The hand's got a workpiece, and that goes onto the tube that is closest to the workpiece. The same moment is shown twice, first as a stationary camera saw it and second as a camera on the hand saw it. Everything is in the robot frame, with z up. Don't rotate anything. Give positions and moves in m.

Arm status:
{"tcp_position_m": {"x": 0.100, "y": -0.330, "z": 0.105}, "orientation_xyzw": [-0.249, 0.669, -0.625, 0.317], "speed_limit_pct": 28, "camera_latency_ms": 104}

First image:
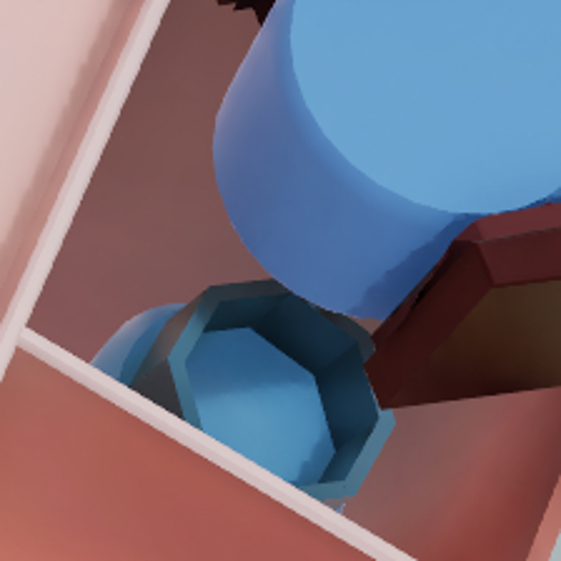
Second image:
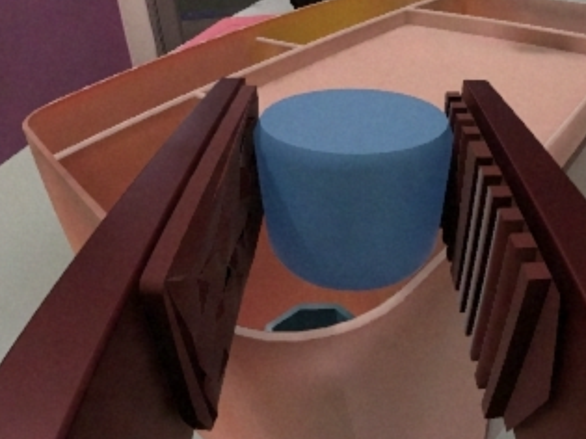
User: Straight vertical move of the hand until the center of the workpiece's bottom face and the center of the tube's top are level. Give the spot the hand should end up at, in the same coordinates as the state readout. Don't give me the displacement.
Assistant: {"x": 0.100, "y": -0.330, "z": 0.083}
